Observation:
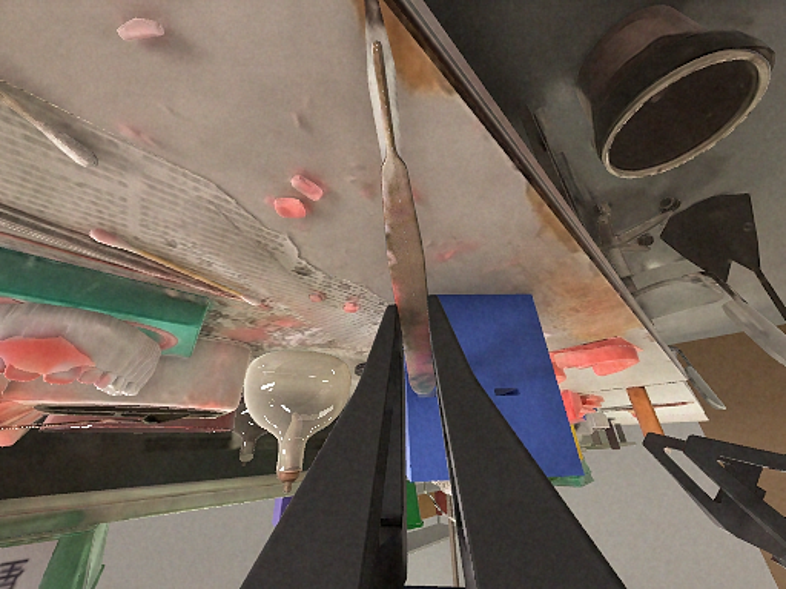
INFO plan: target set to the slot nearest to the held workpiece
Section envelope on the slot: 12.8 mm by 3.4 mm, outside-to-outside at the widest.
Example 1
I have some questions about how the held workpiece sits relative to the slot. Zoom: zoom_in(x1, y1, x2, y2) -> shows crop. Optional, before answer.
zoom_in(330, 310, 490, 470)
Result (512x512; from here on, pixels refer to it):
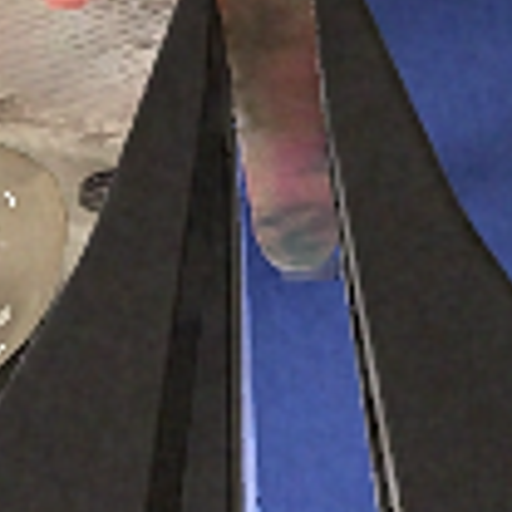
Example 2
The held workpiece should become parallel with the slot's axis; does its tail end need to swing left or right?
Right
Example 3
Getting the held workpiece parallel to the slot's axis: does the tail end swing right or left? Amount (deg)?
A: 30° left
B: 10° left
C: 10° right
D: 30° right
C
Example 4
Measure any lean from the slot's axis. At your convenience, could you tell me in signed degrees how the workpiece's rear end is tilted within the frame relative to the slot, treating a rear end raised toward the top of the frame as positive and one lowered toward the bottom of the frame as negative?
+19°
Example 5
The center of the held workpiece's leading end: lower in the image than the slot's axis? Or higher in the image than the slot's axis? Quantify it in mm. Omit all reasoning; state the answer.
0.1 mm lower
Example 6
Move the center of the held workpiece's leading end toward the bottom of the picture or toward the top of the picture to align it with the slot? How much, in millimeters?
0.1 mm up
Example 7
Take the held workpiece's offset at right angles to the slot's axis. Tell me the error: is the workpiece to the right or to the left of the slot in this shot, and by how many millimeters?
To the left, 3.6 millimeters
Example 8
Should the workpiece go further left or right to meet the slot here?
right
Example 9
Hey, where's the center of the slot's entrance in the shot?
(321, 269)
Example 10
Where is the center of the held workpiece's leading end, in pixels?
(302, 265)
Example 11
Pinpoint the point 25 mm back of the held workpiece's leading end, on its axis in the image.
(289, 172)
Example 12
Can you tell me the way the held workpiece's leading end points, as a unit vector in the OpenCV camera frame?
[0.14, 0.72, 0.67]
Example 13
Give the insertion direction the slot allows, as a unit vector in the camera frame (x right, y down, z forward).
[-0.03, 0.47, 0.88]
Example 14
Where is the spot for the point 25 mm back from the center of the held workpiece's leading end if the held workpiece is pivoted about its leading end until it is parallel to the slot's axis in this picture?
(328, 234)
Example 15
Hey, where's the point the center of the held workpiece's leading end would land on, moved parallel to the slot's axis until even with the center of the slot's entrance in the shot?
(298, 270)
